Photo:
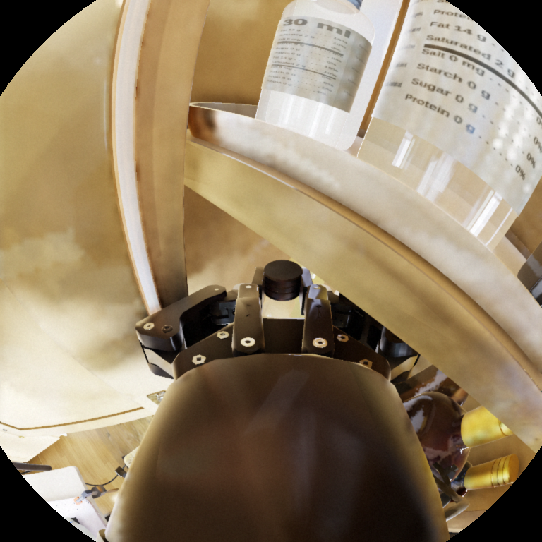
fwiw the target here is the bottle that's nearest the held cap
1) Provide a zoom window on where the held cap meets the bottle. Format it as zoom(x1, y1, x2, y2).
zoom(250, 230, 350, 330)
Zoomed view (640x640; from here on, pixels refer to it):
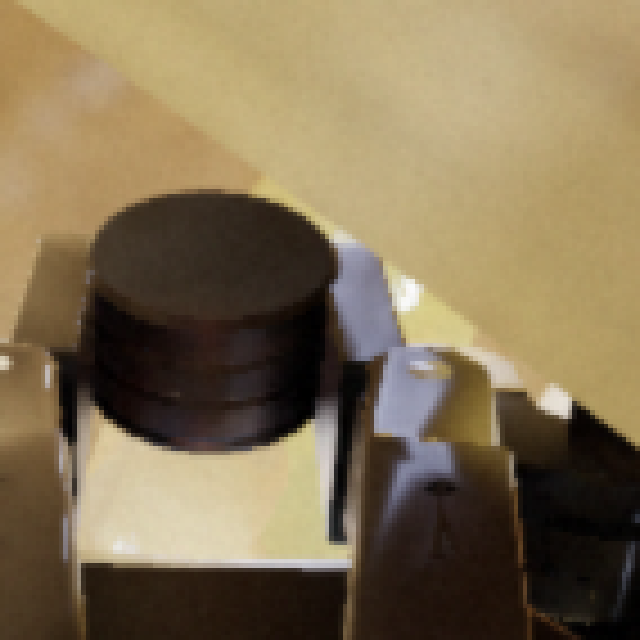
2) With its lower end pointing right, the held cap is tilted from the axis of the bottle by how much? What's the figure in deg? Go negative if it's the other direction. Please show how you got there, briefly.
Lower end at (207, 377)
10 mm back along its center line: (209, 309)
If it were straight, that would be at (229, 323)
The difference has a component of 23.9 px left
At about 8.55 px/mm, that's 23.9 / 8.55 = 2.8 mm
Its top leans asin(2.8 / 10) = 16° that way, so its lower end points right
Final answer: 16
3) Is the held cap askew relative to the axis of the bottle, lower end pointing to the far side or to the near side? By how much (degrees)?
near side, 9°
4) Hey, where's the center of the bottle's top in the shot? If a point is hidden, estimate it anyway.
(196, 449)
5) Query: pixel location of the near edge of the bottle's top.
(165, 522)
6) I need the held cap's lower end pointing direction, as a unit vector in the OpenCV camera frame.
[0.00, 0.84, 0.54]
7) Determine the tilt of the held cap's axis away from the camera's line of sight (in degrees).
53°
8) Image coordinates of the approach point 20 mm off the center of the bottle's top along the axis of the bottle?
(238, 350)
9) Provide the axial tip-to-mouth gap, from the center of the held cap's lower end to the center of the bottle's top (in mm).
14.3 mm
